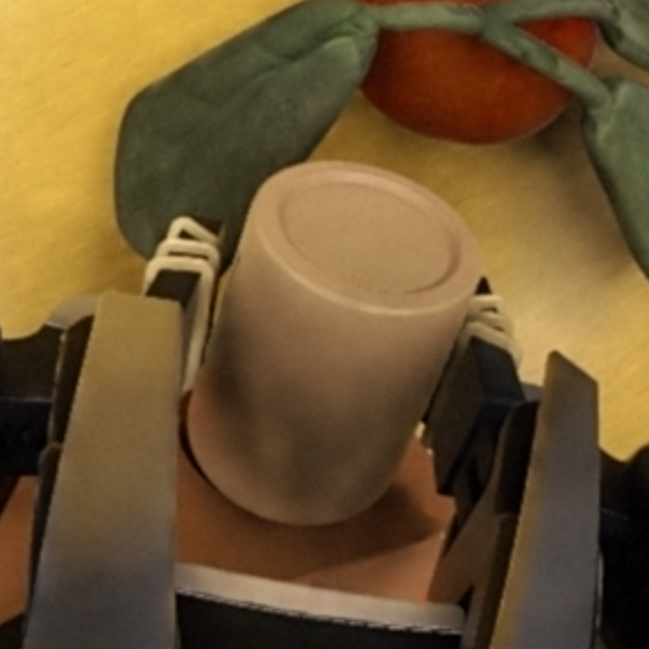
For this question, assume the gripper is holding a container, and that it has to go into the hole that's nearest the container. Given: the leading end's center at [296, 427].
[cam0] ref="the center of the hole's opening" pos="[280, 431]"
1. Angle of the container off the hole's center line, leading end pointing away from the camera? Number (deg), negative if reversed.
+9
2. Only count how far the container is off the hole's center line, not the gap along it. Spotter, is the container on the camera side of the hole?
Yes
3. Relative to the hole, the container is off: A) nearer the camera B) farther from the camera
A
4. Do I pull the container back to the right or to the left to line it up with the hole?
left
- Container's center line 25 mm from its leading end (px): [326, 350]
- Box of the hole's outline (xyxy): [176, 362, 379, 515]
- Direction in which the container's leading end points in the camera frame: [-0.20, 0.79, 0.59]
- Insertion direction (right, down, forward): [-0.22, 0.87, 0.45]
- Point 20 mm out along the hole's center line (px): [301, 364]
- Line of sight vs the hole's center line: 45°
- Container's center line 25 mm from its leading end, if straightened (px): [328, 335]
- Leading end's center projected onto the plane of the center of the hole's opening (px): [288, 451]
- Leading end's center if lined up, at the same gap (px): [287, 407]
